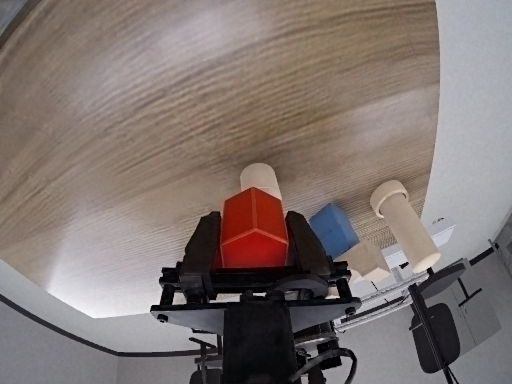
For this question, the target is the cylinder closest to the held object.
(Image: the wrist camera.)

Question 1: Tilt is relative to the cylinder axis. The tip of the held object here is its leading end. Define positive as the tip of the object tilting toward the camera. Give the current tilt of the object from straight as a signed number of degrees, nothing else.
-7
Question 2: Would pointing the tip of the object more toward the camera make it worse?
No
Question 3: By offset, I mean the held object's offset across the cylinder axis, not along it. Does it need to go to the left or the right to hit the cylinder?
right
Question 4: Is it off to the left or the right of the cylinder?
left
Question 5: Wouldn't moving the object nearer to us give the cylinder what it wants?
No
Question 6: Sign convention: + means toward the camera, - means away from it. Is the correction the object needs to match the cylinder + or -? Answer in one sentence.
The correction is -.
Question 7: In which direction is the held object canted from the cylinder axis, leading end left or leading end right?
Right
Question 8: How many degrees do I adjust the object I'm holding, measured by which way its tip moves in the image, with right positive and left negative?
-4°
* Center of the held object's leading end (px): (252, 212)
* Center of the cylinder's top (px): (262, 202)
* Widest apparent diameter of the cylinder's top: 39 px
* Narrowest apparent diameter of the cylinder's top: 27 px
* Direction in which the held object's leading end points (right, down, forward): [-0.04, -0.58, 0.81]
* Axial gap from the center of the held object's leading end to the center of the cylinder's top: 10.5 mm
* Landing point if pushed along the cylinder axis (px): (251, 201)
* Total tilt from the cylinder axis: 8°
